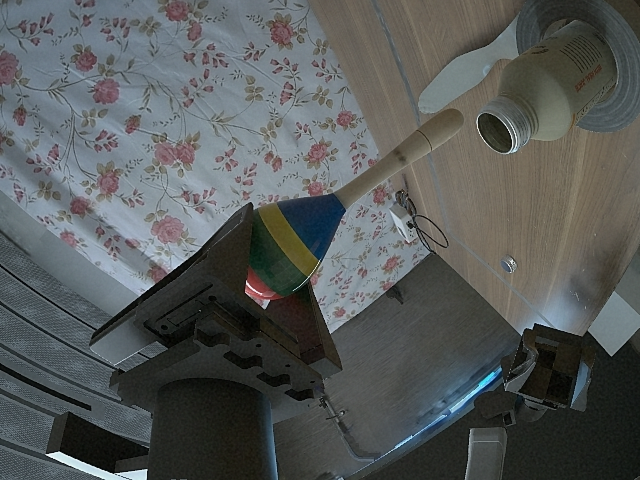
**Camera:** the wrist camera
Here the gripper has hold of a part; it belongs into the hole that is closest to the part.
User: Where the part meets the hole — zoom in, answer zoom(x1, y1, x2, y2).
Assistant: zoom(380, 30, 550, 200)
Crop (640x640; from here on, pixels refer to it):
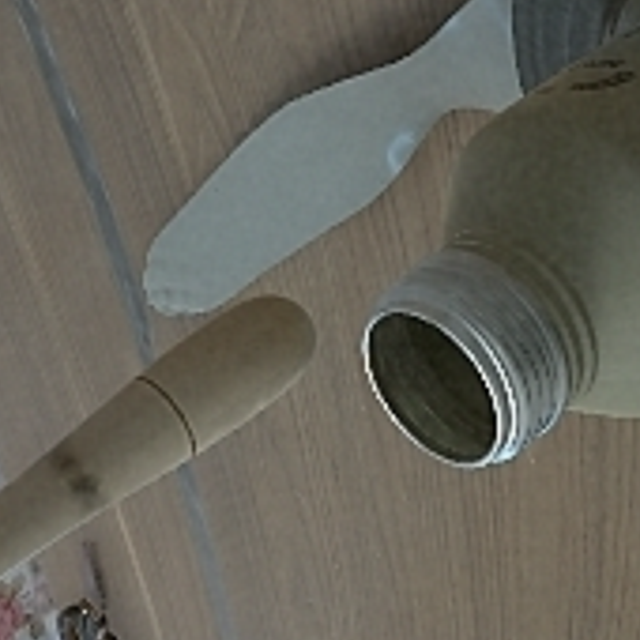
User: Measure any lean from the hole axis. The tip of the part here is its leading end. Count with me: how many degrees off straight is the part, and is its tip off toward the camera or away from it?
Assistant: 4 degrees, toward the camera.
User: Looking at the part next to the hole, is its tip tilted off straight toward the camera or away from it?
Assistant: Its tip is tilted off toward the camera.
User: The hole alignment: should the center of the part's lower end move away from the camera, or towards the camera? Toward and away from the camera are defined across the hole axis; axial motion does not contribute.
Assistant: Towards
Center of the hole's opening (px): (429, 389)
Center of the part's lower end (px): (303, 316)
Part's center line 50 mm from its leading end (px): (90, 469)
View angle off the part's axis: 61°
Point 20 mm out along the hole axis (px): (356, 447)
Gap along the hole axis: 9 mm
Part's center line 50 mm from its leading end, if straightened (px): (97, 465)
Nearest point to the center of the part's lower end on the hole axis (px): (399, 413)
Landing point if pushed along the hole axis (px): (335, 294)
